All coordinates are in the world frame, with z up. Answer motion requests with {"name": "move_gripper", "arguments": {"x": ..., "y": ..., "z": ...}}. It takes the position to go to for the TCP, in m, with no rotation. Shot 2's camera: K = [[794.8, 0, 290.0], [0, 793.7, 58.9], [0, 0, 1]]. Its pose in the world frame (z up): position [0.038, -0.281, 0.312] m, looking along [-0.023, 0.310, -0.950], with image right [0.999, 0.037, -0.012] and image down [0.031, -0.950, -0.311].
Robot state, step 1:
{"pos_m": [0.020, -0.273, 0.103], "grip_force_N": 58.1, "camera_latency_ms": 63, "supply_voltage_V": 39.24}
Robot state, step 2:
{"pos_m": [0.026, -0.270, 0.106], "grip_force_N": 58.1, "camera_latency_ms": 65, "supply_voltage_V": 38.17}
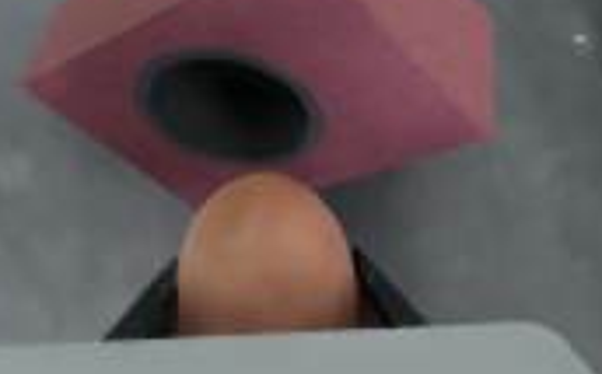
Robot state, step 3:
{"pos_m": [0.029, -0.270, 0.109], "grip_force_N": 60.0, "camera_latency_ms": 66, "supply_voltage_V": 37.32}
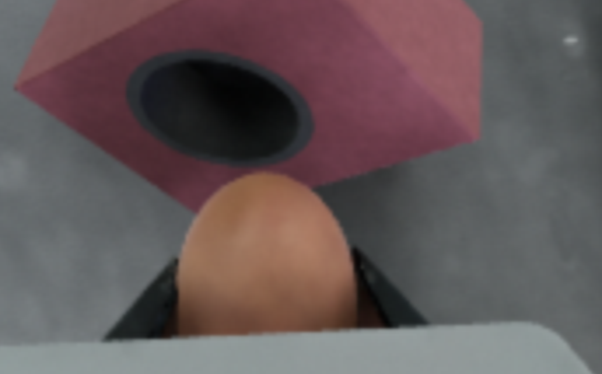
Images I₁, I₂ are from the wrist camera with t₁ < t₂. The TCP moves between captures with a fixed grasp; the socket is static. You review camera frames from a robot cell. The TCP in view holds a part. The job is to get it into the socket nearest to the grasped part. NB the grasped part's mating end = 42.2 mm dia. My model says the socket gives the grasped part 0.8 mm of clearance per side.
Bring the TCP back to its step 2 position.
{"name": "move_gripper", "arguments": {"x": 0.026, "y": -0.270, "z": 0.106}}
